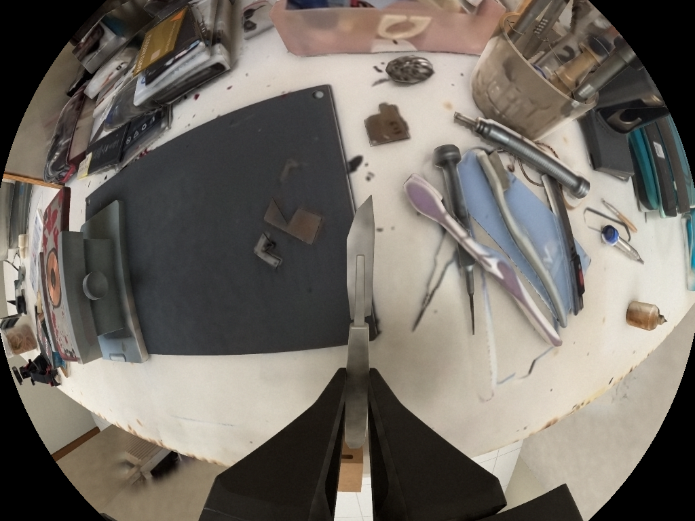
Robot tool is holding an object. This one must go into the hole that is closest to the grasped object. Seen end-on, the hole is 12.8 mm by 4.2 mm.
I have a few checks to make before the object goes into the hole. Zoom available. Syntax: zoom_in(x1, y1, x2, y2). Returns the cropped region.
zoom_in(290, 390, 390, 490)
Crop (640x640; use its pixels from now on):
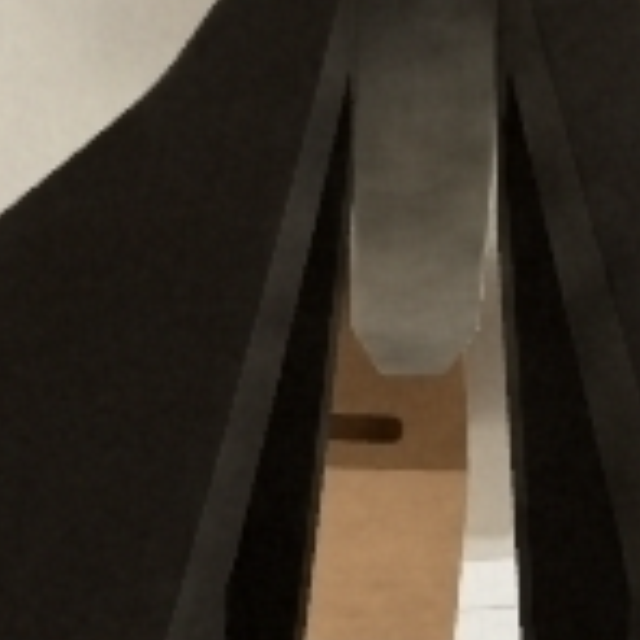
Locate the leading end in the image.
(413, 365)
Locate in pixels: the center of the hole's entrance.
(340, 427)
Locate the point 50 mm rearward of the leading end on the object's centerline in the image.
(423, 94)
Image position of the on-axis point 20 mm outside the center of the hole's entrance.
(341, 297)
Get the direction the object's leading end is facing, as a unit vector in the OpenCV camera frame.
[0.00, 0.94, 0.35]
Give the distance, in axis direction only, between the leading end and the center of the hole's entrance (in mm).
11 mm
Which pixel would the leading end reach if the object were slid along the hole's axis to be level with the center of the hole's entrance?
(410, 432)
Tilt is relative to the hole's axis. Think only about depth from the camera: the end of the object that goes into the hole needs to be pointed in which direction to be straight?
Toward the camera
